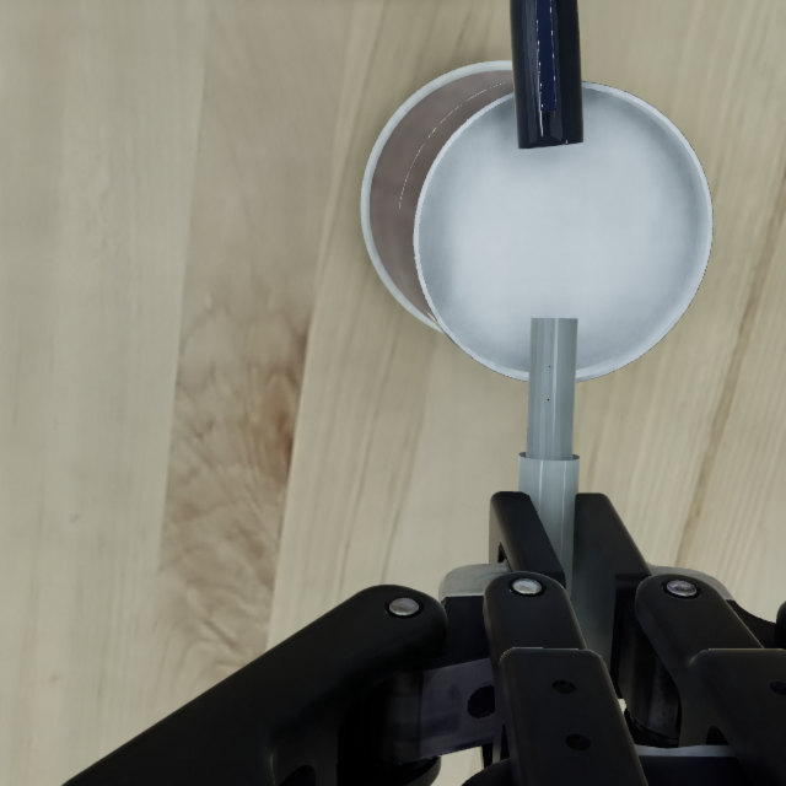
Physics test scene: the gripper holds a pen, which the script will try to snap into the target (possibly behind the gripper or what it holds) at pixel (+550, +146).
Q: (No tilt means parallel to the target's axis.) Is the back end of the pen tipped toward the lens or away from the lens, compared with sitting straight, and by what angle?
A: Toward the lens, 11°
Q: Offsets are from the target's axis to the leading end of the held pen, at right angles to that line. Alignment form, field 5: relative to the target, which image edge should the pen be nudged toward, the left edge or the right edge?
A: Right edge
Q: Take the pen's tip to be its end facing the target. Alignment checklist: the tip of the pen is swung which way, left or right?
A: right
